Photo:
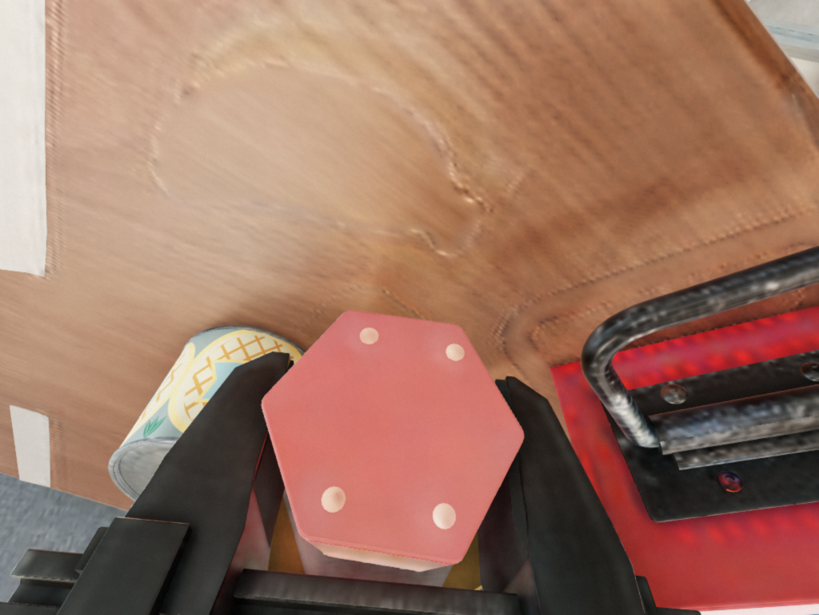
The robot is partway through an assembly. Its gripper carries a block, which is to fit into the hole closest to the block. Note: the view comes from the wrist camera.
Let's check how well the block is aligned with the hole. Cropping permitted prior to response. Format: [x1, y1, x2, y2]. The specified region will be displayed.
[240, 320, 530, 610]
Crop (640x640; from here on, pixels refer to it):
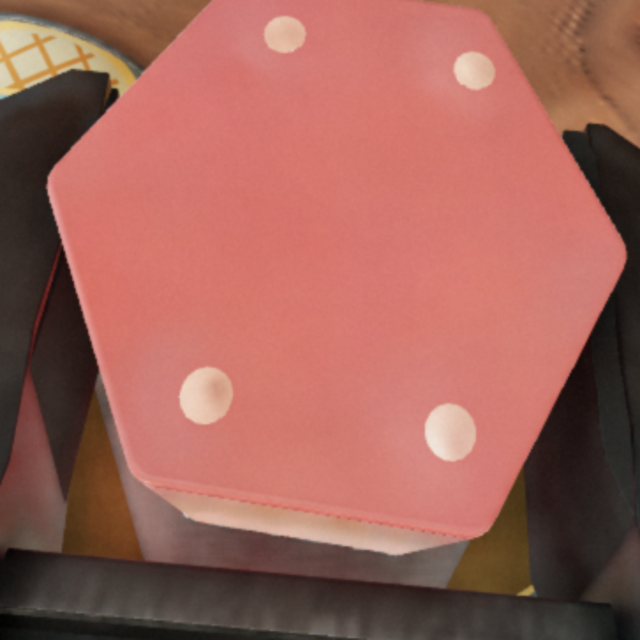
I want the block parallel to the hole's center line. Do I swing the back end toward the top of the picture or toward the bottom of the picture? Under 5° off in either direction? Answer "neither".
neither
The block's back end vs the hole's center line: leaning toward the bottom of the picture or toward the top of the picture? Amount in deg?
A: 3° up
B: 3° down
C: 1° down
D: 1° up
B
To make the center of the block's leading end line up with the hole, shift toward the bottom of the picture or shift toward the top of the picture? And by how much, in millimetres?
up, 0.5 mm
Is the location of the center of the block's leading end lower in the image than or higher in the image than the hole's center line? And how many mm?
lower, 0.5 mm
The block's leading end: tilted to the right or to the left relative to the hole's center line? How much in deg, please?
right, 1°
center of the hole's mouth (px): (317, 339)
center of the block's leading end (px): (319, 336)
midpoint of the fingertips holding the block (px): (332, 185)
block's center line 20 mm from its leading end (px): (328, 286)
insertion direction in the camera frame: [-0.11, 0.59, 0.80]
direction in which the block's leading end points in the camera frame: [-0.09, 0.55, 0.83]
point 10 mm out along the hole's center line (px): (322, 312)
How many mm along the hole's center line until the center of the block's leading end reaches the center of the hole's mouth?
Can't tell exactly from nearly end-on: roughly 0 to 7 mm. A side view would settle it.
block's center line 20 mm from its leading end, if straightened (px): (332, 276)
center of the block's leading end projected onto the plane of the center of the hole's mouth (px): (317, 343)
